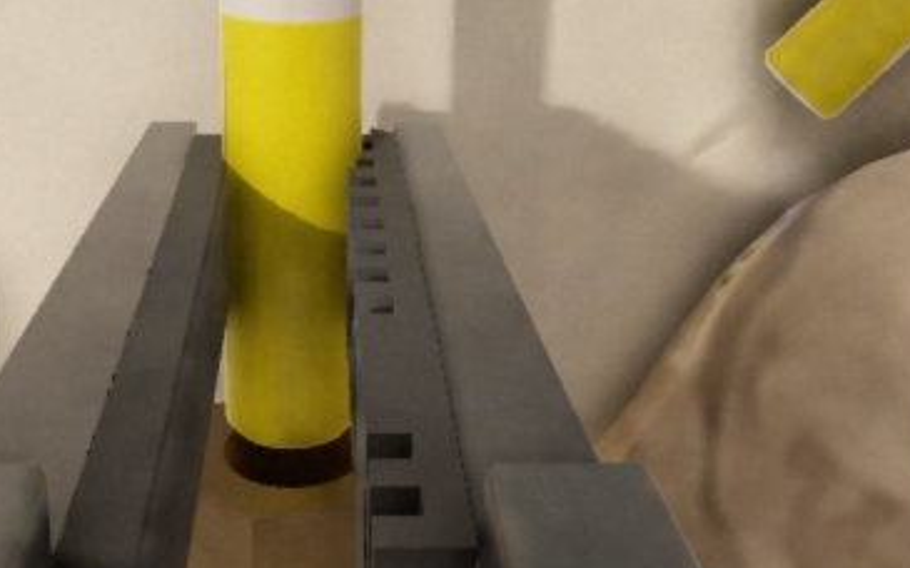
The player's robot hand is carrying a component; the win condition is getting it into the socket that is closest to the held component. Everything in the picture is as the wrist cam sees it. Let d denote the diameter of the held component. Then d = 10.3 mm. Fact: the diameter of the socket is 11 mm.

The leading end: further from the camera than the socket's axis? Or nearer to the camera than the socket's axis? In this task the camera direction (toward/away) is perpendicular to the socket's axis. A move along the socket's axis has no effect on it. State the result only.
Further
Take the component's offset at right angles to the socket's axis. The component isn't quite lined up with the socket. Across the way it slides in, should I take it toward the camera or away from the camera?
toward
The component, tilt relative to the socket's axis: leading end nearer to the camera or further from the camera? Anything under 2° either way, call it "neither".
neither
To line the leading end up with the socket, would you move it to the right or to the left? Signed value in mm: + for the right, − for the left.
0.2
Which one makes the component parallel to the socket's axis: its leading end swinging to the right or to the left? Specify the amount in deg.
Right, 1°
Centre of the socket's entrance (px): (294, 448)
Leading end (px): (291, 421)
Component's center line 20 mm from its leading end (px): (291, 178)
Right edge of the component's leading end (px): (357, 421)
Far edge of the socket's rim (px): (294, 412)
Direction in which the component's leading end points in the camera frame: [-0.01, 0.97, 0.26]
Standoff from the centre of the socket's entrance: 1.2 mm
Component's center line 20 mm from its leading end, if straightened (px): (287, 180)
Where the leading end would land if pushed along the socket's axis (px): (292, 434)
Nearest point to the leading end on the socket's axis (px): (294, 434)
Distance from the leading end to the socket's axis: 2.0 mm
